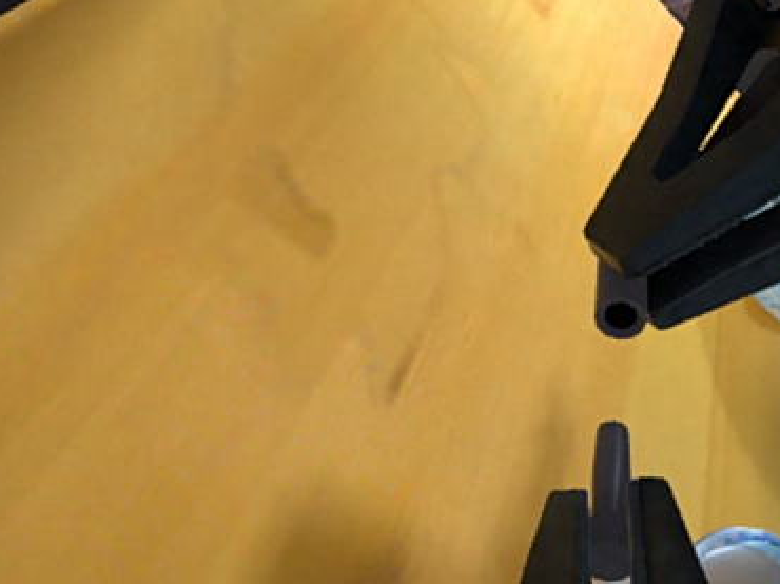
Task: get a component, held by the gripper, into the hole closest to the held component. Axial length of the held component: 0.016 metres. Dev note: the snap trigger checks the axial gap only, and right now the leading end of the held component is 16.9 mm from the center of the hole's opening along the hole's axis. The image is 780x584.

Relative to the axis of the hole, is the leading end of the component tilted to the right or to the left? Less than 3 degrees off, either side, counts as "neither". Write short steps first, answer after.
Leading end at (612, 432)
10 mm back along its center line: (610, 508)
If it were straight, that would be at (610, 508)
The difference has a component of 0.2 px to the left
At about 8.15 px/mm, that's 0.2 / 8.15 = 0.0 mm
Its rear end leans asin(0.0 / 10) = 0° that way
So: neither
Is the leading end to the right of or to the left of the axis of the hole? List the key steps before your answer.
Leading end at (612, 432), hole at (620, 318)
Gap along the axis ≈ 16.9 mm
Pushed straight in, it lands at (615, 334)
Its miss has a component of 4.8 px to the left
Scale that way ≈ 6.3 px/mm
Offset = 4.8 / 6.3 = 0.8 mm
So: Left
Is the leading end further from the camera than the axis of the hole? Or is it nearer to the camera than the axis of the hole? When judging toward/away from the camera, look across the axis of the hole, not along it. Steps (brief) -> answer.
Leading end at (612, 432), hole at (620, 318)
Gap along the axis ≈ 16.9 mm
Pushed straight in, it lands at (615, 334)
Its miss has a component of 16.4 px further from the camera
Scale that way ≈ 5.04 px/mm
Offset = 16.4 / 5.04 = 3.3 mm
So: Further
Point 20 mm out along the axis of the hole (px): (618, 436)
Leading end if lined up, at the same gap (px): (618, 415)
